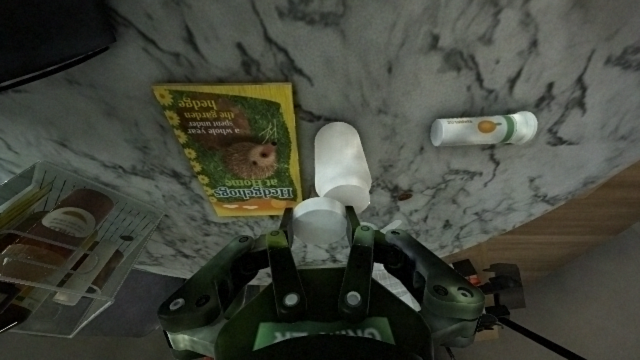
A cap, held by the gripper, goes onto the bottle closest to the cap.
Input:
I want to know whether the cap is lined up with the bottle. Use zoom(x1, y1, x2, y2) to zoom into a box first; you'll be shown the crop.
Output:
zoom(240, 110, 430, 300)
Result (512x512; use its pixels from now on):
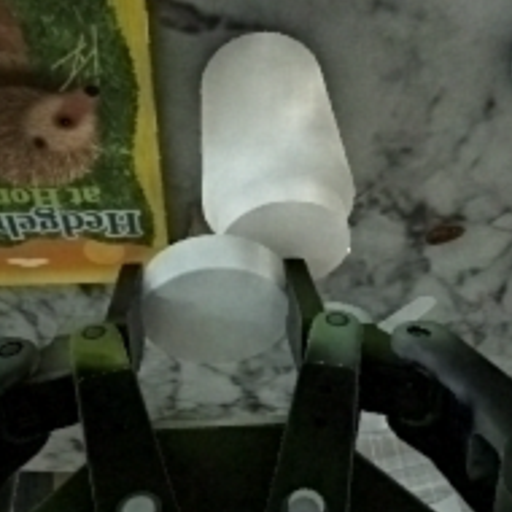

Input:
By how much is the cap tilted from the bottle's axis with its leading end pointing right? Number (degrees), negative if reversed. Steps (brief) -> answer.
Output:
Leading end at (215, 287)
10 mm back along its center line: (216, 312)
If it were straight, that would be at (215, 313)
The difference has a component of 0.5 px right
At about 3.24 px/mm, that's 0.5 / 3.24 = 0.2 mm
Its tail end leans asin(0.2 / 10) = 1° that way, so its leading end points left
Final answer: -1

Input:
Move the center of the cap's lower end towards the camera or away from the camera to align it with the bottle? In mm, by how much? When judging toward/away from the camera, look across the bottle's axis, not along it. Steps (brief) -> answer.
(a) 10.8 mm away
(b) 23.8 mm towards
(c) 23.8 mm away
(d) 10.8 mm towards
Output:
Leading end at (215, 287), bottle at (284, 247)
Gap along the axis ≈ 5.0 mm
Pushed straight on, it lands at (214, 274)
Its miss has a component of 21.7 px away from the camera
Scale that way ≈ 2.01 px/mm
Offset = 21.7 / 2.01 = 10.8 mm
Final answer: d
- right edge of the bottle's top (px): (351, 242)
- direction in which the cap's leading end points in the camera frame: [-0.03, -0.63, 0.77]
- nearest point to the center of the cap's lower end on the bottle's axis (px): (286, 259)
